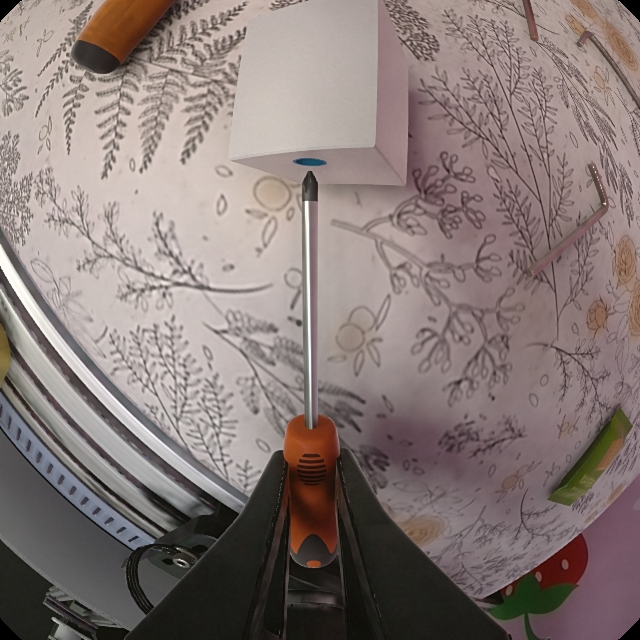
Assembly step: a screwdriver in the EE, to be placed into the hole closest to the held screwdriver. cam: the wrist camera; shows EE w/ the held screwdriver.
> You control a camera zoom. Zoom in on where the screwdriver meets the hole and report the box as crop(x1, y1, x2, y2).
crop(250, 130, 410, 290)
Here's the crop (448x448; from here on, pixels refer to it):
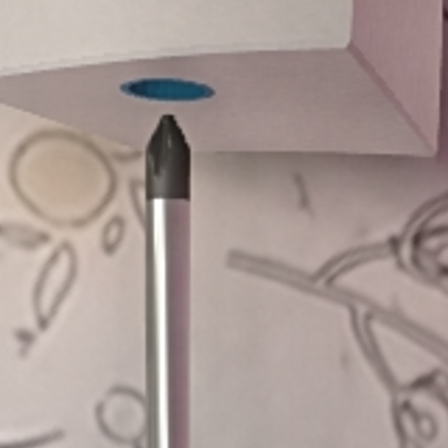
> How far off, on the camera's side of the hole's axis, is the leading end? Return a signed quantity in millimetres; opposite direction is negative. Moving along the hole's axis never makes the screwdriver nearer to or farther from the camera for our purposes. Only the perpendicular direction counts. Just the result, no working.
-3.3
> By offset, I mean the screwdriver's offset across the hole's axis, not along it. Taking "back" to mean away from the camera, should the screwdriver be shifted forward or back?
forward
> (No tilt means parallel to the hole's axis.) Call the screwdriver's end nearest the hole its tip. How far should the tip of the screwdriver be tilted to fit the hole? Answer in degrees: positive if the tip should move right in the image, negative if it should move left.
+3°
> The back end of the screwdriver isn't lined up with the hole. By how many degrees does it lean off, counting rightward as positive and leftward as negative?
+3°
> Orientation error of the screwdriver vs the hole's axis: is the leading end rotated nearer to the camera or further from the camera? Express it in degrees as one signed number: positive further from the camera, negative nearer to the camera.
-2
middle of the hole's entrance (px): [167, 90]
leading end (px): [168, 115]
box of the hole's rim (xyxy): [128, 80, 206, 99]
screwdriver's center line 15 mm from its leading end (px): [167, 282]
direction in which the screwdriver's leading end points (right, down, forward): [0.01, -0.95, -0.30]
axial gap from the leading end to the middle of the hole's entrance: 1.5 mm
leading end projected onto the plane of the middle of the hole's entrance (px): [169, 99]
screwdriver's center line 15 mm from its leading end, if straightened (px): [157, 282]
